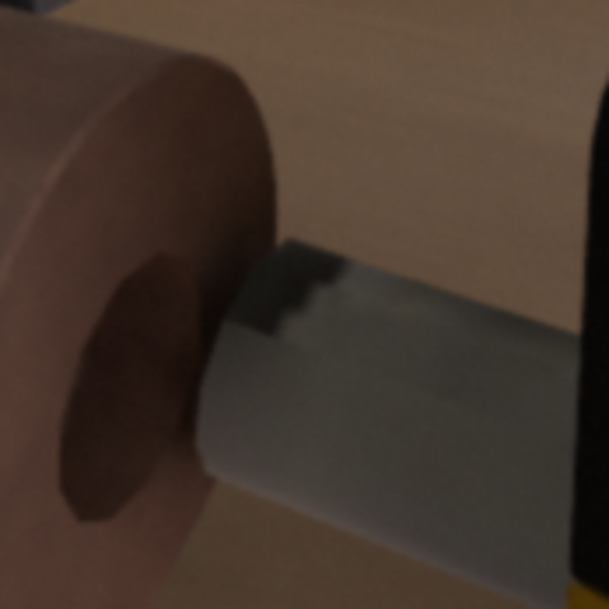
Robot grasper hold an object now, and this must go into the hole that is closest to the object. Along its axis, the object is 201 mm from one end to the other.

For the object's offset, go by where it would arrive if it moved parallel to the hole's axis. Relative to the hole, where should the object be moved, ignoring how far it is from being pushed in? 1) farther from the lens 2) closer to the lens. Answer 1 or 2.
2
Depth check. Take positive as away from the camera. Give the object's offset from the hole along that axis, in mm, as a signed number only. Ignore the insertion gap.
+19
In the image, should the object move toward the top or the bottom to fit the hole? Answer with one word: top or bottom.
bottom
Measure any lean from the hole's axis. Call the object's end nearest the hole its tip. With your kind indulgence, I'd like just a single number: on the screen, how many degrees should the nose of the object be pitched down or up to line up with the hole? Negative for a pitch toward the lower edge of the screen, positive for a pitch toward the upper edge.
-3°
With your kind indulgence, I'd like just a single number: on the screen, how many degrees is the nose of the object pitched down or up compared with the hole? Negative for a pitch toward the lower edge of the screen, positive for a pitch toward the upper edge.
+3°
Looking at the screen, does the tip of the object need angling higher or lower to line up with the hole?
Lower
